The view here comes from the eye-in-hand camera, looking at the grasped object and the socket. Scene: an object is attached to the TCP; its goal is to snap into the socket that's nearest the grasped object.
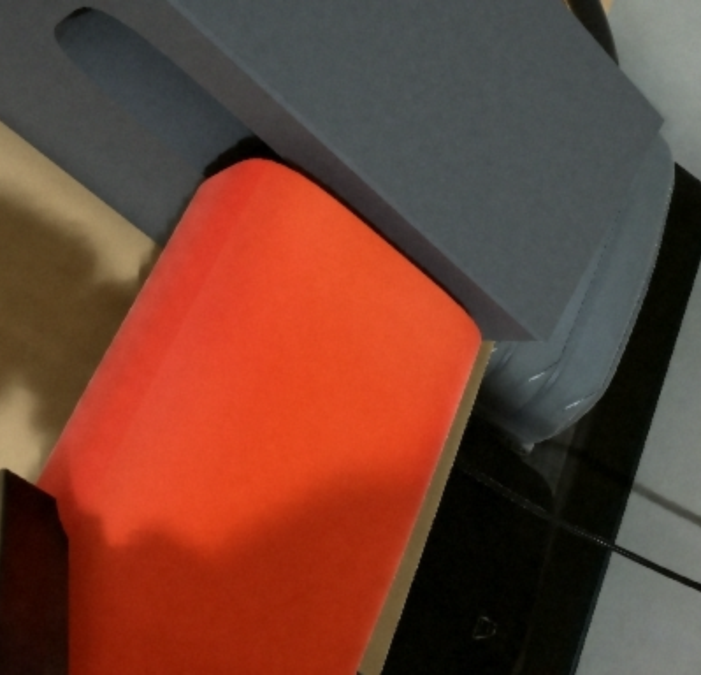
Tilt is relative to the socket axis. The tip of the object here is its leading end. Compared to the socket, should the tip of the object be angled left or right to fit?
Right.
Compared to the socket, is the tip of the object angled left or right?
Left.
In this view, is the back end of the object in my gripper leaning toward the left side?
No
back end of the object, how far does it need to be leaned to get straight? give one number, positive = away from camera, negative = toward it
+12°
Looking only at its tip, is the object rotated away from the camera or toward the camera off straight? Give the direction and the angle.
Away from the camera, 12°
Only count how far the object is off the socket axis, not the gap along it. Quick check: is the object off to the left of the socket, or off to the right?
It's off to the right.
